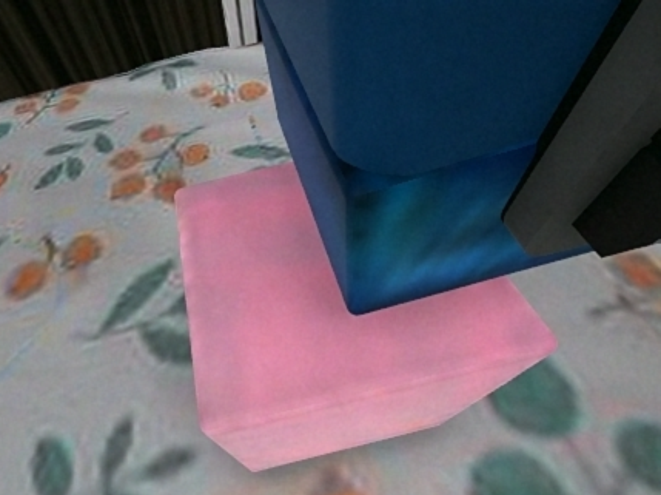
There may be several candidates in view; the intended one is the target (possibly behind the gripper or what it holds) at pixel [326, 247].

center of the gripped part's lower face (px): (440, 160)
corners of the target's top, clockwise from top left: (172, 185), (403, 133), (566, 344), (199, 437)
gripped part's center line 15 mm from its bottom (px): (459, 96)
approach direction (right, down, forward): [0.09, 0.53, 0.84]
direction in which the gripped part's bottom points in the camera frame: [0.20, 0.46, 0.86]
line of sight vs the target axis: 40°
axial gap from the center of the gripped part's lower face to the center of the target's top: 11 mm
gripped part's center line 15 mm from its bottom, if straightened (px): (467, 92)
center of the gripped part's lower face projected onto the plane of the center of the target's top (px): (426, 197)
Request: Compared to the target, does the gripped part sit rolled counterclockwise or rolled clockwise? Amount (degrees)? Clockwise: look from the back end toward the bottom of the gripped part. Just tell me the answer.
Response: 1° clockwise
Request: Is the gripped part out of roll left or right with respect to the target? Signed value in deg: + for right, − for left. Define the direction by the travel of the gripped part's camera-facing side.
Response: -1
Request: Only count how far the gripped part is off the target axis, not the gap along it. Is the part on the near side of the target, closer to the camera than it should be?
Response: No
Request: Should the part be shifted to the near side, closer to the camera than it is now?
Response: Yes
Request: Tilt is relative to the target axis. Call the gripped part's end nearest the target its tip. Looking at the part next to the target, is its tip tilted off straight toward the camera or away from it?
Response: Its tip is tilted off away from the camera.
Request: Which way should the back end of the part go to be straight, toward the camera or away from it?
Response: Away from the camera, by 6°.
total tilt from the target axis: 8°
